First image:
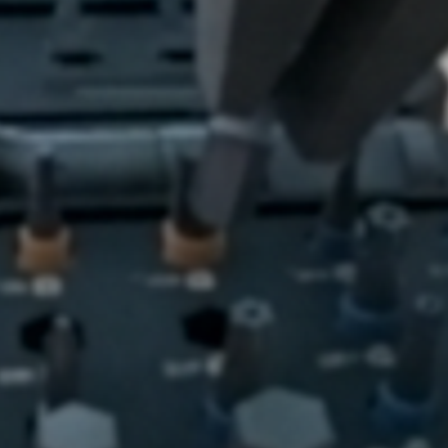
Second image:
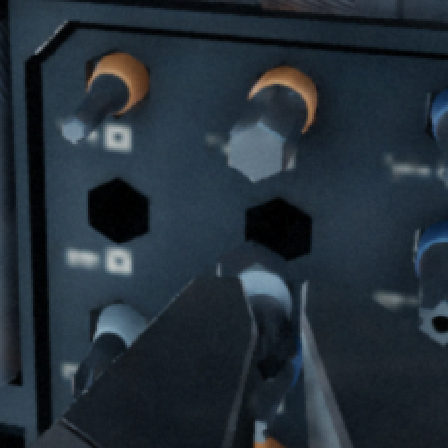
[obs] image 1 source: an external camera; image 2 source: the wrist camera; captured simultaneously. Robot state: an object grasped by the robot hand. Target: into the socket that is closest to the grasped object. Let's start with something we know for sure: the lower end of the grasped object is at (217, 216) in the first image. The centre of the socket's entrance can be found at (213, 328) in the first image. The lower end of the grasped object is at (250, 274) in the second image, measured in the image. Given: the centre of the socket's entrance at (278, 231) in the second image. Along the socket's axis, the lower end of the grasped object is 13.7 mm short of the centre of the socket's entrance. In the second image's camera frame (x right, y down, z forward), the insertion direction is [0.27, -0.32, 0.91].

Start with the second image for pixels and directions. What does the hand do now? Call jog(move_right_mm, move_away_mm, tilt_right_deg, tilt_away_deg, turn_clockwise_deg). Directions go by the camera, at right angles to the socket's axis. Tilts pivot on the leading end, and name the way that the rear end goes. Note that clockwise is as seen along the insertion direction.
jog(0.9, 1.7, -9, 17, 0)
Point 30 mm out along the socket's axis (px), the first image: (236, 90)
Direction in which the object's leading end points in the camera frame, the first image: [-0.25, 0.90, 0.36]
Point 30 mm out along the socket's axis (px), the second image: (215, 384)
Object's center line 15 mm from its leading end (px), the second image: (261, 322)
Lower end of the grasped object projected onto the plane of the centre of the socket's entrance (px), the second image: (276, 214)
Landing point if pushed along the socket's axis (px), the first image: (207, 317)
